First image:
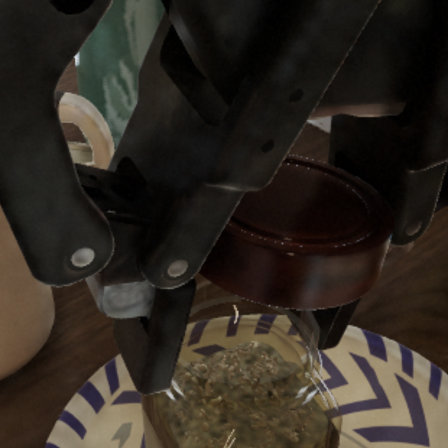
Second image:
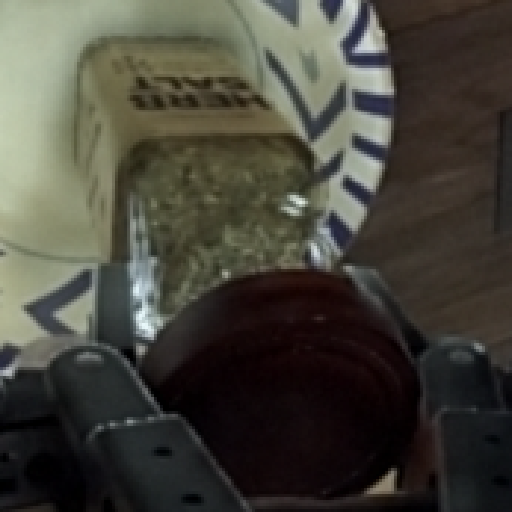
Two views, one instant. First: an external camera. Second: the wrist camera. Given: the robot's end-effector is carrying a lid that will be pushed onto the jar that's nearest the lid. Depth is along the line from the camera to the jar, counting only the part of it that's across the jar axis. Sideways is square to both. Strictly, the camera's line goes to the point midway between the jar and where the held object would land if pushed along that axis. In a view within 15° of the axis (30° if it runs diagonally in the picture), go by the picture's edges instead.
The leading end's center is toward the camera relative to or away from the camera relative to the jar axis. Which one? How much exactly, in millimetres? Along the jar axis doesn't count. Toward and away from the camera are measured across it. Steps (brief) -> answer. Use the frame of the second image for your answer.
The second image: leading end at (271, 380), jar at (257, 315)
The first image: leading end at (278, 248), jar at (240, 326)
Let g be the gap along the axis, d the offset away from the second image's camera, and s the offset to the right in the second image
s ≈ -2.9 mm
In the second image it looks 10.3 mm out along the axis: 0.65 g + 0.76 d + 0.01 s = 10.3
In the first image it looks 7.5 mm across the axis (right is positive): -0.85 d - 0.52 s = 7.5
Solving: g = 24.1 mm, d = -7.0 mm
=> Toward, 7.0 mm
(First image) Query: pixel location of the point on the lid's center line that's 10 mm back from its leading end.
(287, 207)
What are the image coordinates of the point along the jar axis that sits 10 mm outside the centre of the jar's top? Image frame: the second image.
(274, 347)
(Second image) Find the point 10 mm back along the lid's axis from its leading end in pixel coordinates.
(282, 424)
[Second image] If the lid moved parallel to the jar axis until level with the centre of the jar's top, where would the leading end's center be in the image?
(229, 296)
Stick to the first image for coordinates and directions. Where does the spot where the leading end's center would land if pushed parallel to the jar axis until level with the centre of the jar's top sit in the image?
(272, 331)
